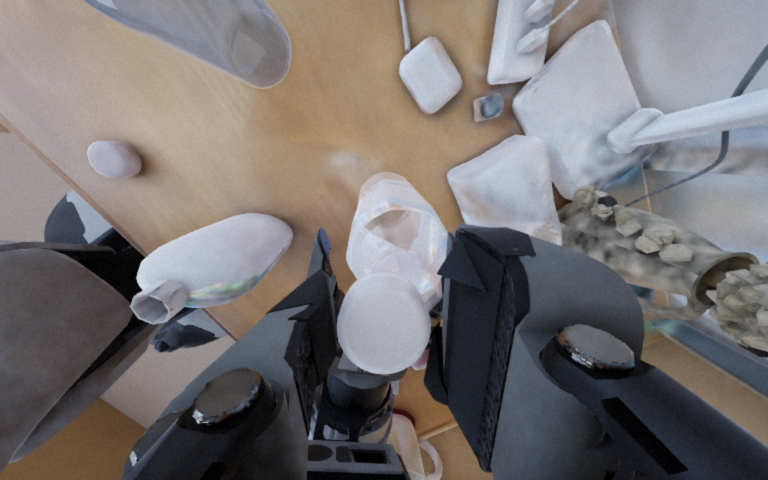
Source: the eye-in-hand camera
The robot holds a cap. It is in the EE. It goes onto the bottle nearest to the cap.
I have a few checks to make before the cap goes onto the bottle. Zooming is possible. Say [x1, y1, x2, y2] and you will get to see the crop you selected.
[270, 220, 490, 440]
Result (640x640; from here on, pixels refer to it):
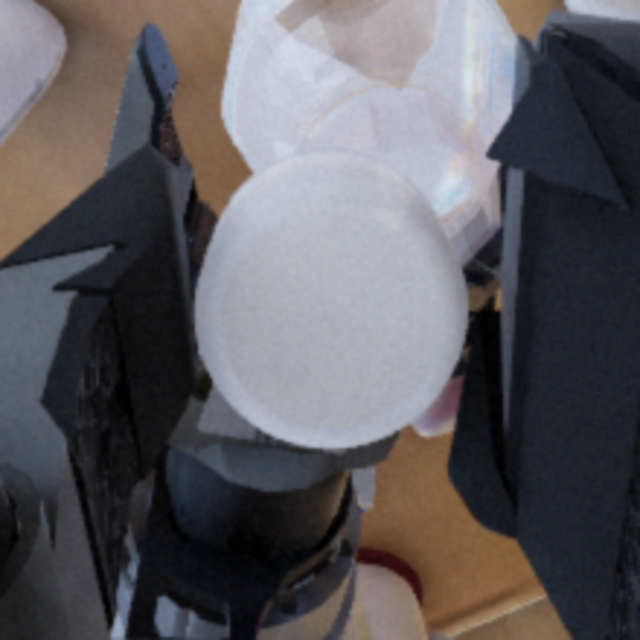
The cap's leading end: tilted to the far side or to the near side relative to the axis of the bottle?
Far side
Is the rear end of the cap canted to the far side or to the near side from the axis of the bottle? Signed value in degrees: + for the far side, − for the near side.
-18
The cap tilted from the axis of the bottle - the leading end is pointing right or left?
Left
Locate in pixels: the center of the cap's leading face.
(328, 263)
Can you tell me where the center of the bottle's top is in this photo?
(420, 209)
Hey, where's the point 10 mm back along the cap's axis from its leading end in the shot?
(330, 293)
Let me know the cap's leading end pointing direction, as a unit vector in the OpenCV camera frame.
[-0.03, -0.05, 1.00]
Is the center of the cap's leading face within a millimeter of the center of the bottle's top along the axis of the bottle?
No
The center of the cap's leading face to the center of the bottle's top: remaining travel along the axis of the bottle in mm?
10.7 mm
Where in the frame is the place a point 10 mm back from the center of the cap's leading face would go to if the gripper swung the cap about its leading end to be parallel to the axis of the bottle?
(331, 317)
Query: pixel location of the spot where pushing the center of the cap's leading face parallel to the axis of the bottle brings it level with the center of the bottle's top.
(325, 216)
